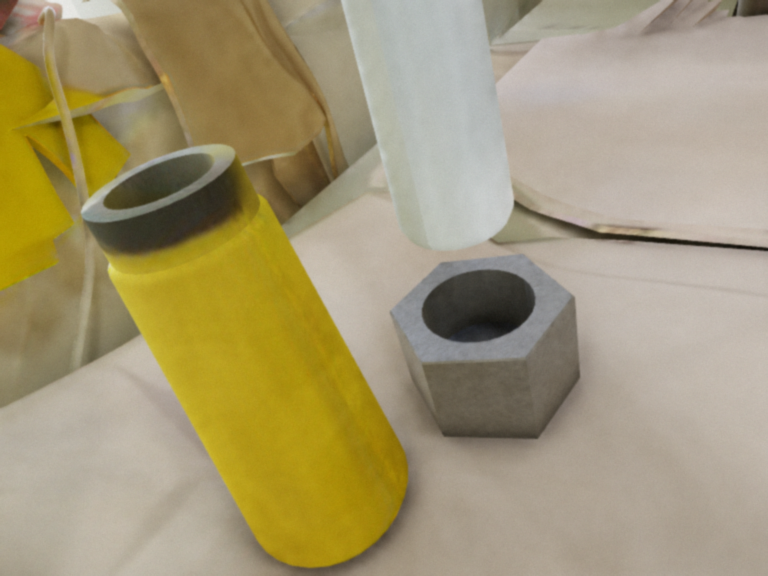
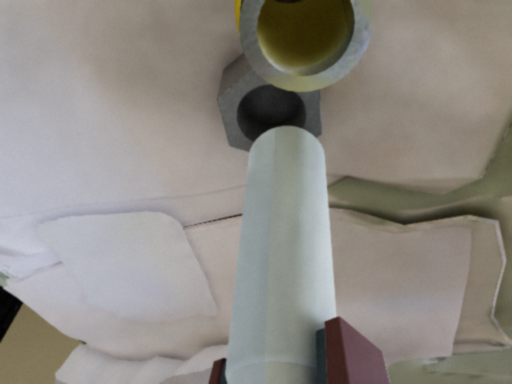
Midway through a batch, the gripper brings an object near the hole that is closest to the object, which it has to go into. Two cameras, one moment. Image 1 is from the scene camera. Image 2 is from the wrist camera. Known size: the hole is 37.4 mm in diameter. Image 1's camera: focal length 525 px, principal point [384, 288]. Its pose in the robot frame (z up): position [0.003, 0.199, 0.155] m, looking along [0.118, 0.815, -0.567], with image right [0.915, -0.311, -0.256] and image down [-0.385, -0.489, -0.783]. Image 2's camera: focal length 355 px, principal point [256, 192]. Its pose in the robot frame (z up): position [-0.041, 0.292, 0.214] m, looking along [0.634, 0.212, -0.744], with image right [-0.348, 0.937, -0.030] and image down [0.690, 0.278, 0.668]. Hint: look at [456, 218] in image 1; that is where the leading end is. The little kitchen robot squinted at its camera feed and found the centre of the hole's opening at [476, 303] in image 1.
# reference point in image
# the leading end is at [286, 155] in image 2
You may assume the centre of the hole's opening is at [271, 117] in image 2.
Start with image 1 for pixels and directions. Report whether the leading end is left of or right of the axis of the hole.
Left
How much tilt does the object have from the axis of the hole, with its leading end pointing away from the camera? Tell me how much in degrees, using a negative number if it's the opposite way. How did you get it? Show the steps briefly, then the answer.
If it were straight, the object would be seen about 61° from end-on
It's seen about 57° from end-on
Its tail end leans 61 - 57 = 4° toward the camera, so its leading end points away from the camera
=> +4
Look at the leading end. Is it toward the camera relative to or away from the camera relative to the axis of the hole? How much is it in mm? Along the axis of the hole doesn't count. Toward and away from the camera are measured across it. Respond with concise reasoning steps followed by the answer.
Image 1: leading end at [456, 218], hole at [476, 303]
Image 2: leading end at [286, 155], hole at [271, 117]
Let g be the gap along the axis, d the offset away from image 1's camera, and s the offset to the right in image 1
s ≈ -1.0 mm
In image 1 it looks 27.6 mm out along the axis: 0.78 g + 0.62 d = 27.6
In image 2 it looks 7.4 mm across the axis (right is positive): 0.74 d - 0.67 s = 7.4
Solving: g = 28.2 mm, d = 9.1 mm
=> Away, 9.1 mm
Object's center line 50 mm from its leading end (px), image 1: [422, 57]
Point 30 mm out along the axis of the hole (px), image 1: [461, 226]
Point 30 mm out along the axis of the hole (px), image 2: [271, 149]
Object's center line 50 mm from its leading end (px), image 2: [285, 228]
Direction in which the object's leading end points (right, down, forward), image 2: [0.08, -0.63, 0.77]
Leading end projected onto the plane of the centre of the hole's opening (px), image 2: [284, 125]
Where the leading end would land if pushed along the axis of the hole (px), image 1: [470, 287]
